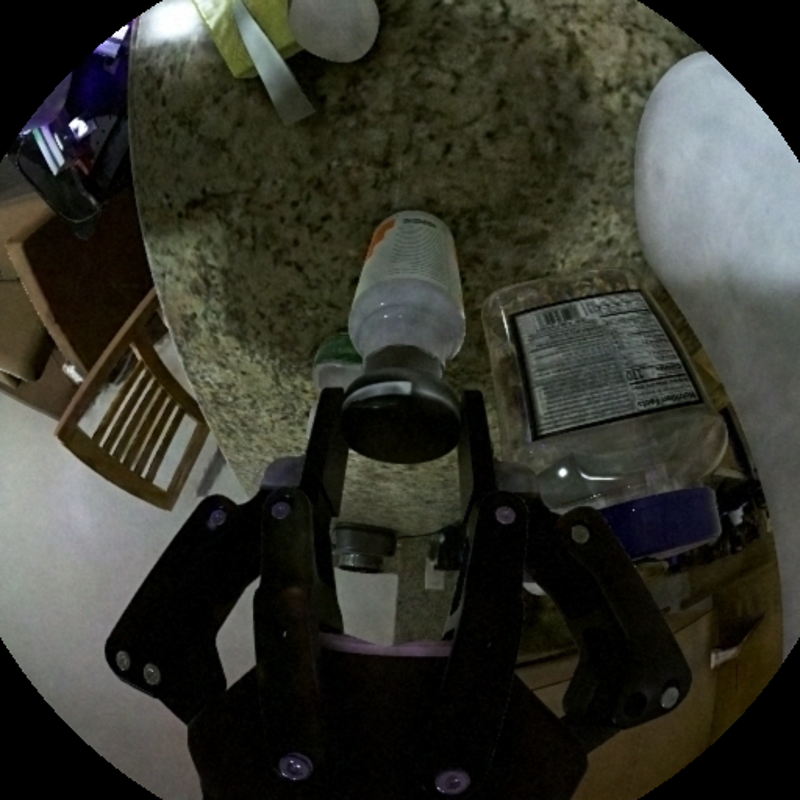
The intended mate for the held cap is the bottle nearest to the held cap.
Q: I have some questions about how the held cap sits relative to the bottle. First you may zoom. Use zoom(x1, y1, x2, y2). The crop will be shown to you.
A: zoom(320, 280, 510, 470)
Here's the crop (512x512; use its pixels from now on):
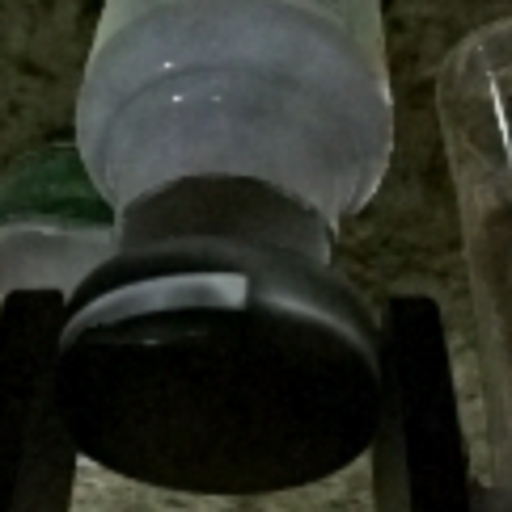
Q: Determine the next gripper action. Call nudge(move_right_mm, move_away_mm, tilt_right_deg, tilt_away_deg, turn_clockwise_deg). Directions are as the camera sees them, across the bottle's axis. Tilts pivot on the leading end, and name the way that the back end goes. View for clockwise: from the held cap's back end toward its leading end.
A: nudge(-0.3, 0.4, -1, 0, 0)
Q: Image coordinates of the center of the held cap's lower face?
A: [220, 335]
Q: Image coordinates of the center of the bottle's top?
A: [223, 254]
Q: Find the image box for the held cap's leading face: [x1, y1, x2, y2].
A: [65, 233, 375, 411]
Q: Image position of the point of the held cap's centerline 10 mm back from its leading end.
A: [216, 401]
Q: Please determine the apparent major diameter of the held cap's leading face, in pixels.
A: 310 px
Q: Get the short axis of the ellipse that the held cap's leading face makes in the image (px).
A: 178 px
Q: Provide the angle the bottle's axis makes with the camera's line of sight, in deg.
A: 50.3°
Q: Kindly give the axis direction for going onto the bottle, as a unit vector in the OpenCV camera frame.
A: [0.07, -0.82, 0.57]
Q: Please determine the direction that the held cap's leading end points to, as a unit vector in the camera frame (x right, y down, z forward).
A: [0.05, -0.81, 0.58]
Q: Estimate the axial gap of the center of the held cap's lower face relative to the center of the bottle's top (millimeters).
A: 14.0 mm
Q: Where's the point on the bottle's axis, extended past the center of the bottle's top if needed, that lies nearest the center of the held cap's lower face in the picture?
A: [217, 336]
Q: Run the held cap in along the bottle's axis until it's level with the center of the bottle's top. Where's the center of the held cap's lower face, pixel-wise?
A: [226, 252]
